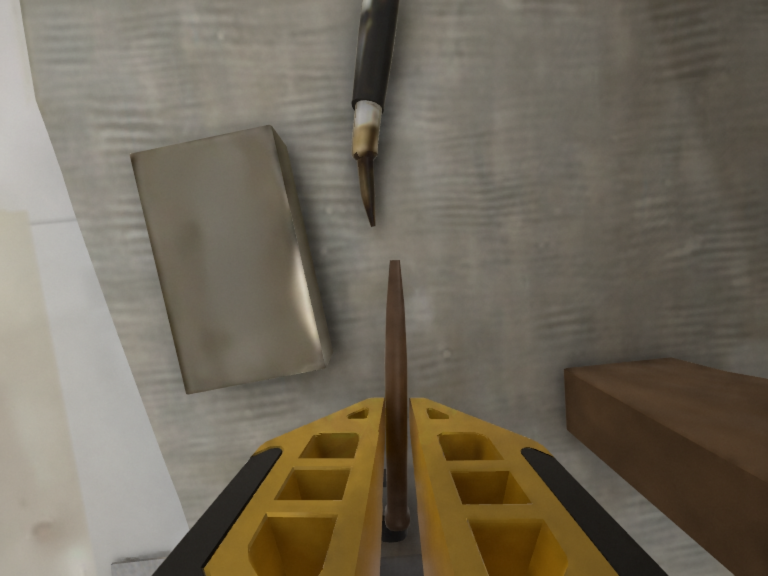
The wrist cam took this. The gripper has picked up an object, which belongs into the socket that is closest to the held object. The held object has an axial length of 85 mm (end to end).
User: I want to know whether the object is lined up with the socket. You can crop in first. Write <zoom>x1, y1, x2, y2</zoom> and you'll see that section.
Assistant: <zoom>330, 406, 500, 576</zoom>
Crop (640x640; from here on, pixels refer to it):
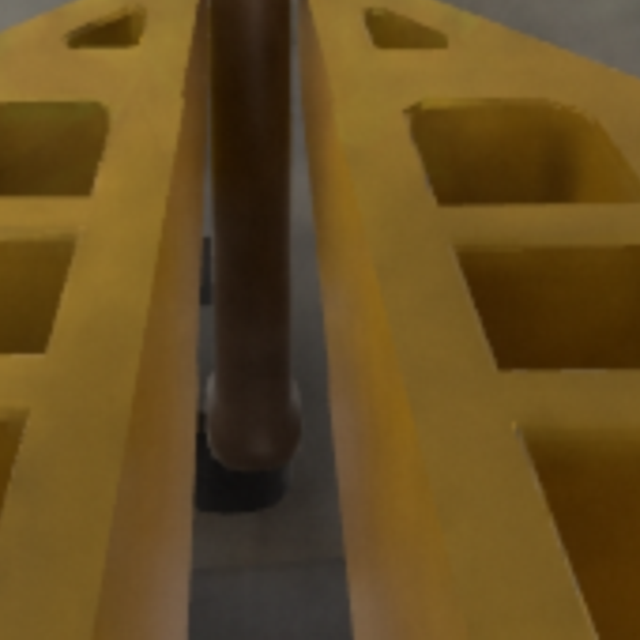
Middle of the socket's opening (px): (233, 457)
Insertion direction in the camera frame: [0.03, 1.00, 0.08]
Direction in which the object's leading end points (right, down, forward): [0.02, 0.98, 0.18]
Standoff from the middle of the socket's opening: 1.9 mm
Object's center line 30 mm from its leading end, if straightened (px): (243, 101)
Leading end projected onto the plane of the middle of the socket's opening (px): (254, 454)

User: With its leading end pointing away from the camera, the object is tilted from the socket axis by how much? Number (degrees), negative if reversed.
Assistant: 6

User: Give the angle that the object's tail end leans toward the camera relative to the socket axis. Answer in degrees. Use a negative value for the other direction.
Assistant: 6

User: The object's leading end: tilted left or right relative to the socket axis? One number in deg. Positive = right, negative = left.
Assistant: -1

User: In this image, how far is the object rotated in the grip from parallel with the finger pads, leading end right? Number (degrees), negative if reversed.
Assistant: -1

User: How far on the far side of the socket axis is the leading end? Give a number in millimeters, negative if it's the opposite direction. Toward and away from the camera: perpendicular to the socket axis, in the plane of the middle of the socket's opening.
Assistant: 0.3
